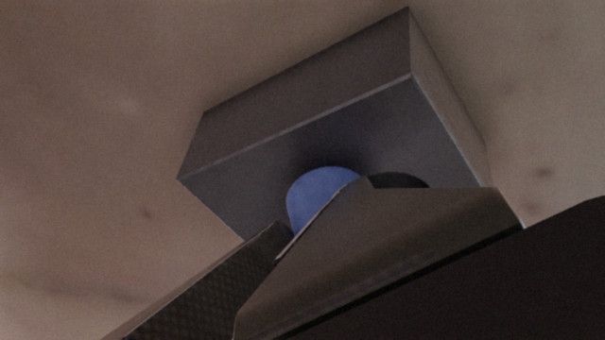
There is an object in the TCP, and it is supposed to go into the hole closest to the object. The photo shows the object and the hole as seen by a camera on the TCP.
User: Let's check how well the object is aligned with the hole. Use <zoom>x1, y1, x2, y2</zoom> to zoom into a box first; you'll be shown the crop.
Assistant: <zoom>140, 20, 460, 340</zoom>
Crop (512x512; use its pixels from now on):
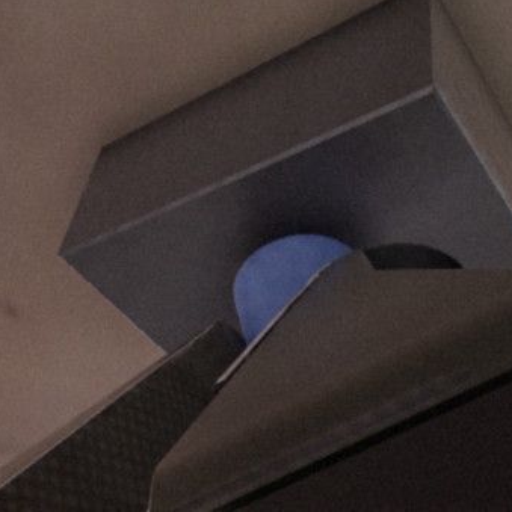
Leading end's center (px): [299, 286]
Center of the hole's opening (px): [402, 292]
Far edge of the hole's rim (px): [396, 335]
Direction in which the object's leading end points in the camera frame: [-0.10, -0.60, 0.79]
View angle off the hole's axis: 48 deg
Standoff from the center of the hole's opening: 4.7 mm
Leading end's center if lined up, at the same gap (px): [402, 315]
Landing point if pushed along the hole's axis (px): [302, 263]
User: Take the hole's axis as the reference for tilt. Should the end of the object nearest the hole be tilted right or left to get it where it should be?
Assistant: right
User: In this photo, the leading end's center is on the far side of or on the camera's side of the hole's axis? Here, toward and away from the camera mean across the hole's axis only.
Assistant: Camera's side
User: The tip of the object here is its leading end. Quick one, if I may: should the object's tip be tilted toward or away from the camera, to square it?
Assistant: Toward
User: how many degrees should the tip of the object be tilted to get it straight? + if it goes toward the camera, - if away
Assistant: +7°
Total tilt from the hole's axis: 15 deg
